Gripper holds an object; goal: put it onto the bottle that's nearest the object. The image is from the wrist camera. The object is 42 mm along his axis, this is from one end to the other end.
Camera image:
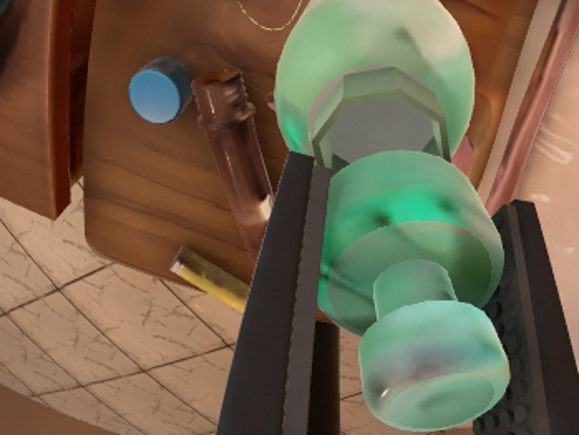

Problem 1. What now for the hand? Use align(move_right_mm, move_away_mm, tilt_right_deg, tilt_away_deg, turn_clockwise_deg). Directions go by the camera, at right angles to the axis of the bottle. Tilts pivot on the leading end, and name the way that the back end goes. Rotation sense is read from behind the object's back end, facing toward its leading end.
align(-0.9, -12.5, -3, 0, 0)
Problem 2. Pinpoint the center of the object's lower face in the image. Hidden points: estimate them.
(396, 224)
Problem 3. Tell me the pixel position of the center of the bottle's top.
(382, 154)
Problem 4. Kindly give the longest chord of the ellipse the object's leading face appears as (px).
170 px
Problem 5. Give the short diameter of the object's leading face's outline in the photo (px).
134 px
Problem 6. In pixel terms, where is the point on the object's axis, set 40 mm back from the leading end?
(439, 391)
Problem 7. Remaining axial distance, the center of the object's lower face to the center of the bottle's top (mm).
6.2 mm
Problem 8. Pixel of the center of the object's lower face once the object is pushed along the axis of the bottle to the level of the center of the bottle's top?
(393, 206)
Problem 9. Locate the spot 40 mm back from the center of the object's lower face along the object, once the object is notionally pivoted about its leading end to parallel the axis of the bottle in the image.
(422, 393)
